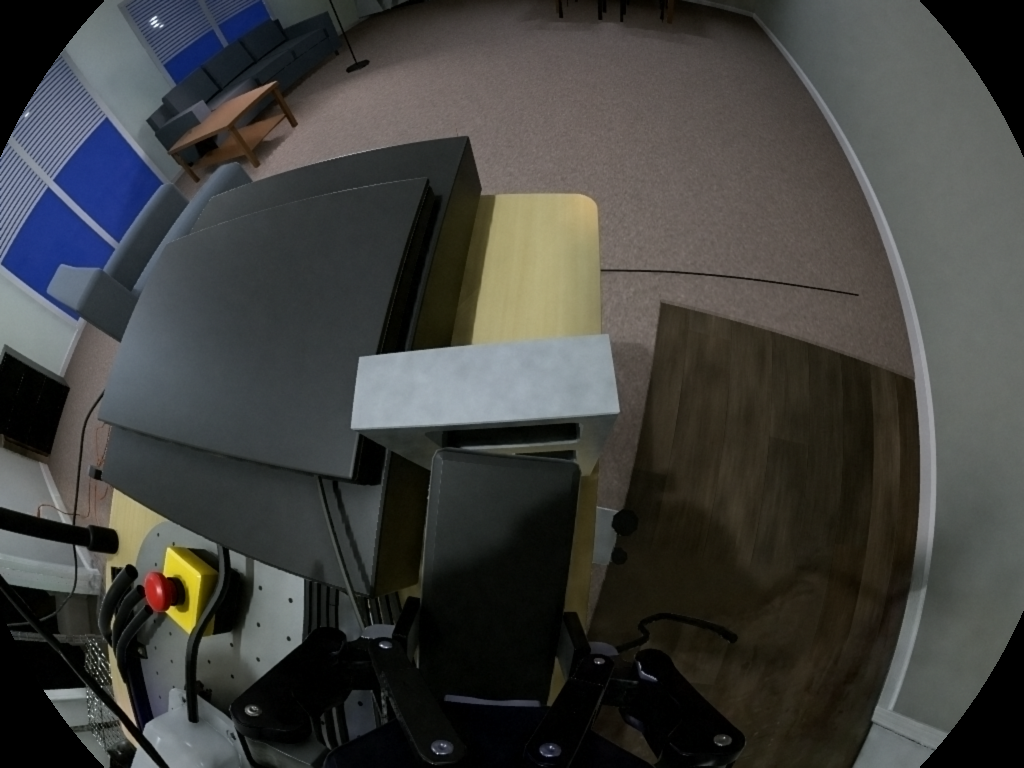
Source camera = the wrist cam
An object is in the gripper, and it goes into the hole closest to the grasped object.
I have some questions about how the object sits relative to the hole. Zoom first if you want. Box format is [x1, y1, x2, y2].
[250, 208, 810, 768]
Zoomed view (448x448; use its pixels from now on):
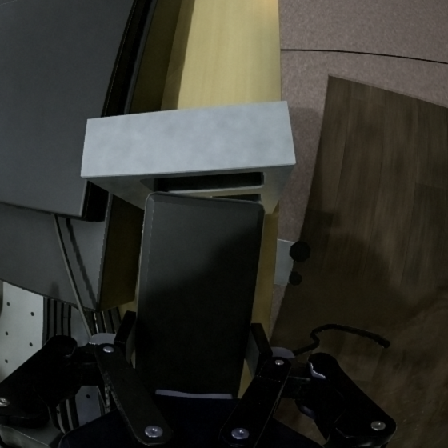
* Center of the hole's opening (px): [204, 184]
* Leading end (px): [205, 196]
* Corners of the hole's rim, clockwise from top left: [136, 179], [267, 170], [264, 187], [156, 194]
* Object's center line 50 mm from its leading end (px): [197, 280]
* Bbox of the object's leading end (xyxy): [148, 190, 265, 202]
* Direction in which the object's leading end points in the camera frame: [0.10, -0.98, 0.16]
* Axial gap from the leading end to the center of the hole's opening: 7 mm
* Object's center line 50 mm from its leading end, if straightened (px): [208, 284]
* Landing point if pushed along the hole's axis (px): [205, 185]
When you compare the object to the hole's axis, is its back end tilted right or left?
Left
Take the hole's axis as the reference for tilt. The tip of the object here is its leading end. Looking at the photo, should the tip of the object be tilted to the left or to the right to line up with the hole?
To the left.
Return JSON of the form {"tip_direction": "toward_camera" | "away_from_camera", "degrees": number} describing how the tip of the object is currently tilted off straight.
{"tip_direction": "toward_camera", "degrees": 13}
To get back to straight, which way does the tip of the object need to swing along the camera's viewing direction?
Away from the camera
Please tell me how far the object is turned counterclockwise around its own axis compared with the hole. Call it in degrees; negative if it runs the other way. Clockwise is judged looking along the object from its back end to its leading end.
-11
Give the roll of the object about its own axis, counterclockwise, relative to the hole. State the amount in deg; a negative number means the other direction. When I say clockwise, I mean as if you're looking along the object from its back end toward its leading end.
-11
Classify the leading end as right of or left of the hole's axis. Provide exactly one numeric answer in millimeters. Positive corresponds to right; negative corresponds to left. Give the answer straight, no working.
0
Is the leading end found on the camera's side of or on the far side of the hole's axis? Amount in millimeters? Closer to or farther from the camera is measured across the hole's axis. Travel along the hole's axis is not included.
Unclear from this view: somewhere between 1 mm to the far side and 11 mm to the far side. I'd look again from closer, or from another side.
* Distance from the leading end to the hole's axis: 3 mm
